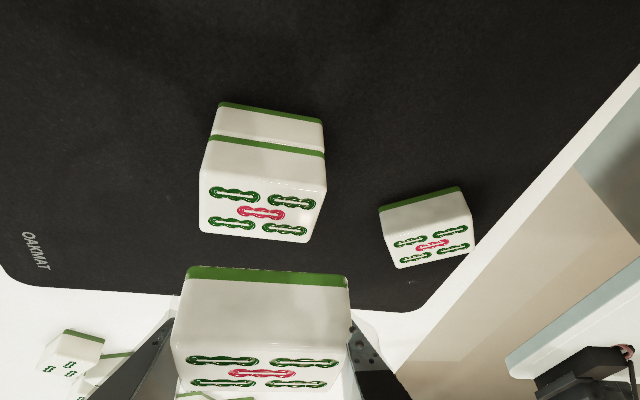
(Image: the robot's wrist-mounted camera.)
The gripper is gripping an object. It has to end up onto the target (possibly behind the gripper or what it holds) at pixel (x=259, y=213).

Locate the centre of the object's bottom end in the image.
[266, 298]
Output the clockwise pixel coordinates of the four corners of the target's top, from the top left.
[199, 171], [328, 191], [306, 246], [197, 232]
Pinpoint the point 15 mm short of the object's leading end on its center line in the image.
[262, 347]
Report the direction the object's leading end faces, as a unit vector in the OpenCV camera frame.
[-0.04, -0.72, 0.70]
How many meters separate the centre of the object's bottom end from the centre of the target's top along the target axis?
0.0349 m
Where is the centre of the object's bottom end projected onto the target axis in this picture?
[251, 299]
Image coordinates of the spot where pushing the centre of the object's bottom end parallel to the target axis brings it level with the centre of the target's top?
[271, 213]
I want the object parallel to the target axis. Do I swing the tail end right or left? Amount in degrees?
0.1 degrees right
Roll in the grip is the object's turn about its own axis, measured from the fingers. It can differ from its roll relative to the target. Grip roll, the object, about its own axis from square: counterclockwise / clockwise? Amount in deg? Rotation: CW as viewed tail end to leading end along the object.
8.3 degrees clockwise
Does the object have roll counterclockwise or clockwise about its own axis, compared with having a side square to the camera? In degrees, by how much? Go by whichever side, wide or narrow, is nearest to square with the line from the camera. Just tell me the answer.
2.3 degrees clockwise
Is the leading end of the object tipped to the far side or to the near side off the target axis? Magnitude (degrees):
0.6 degrees to the far side
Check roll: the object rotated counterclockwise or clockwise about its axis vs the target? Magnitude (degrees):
4.5 degrees counterclockwise
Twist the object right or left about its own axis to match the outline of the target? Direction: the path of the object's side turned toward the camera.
Right
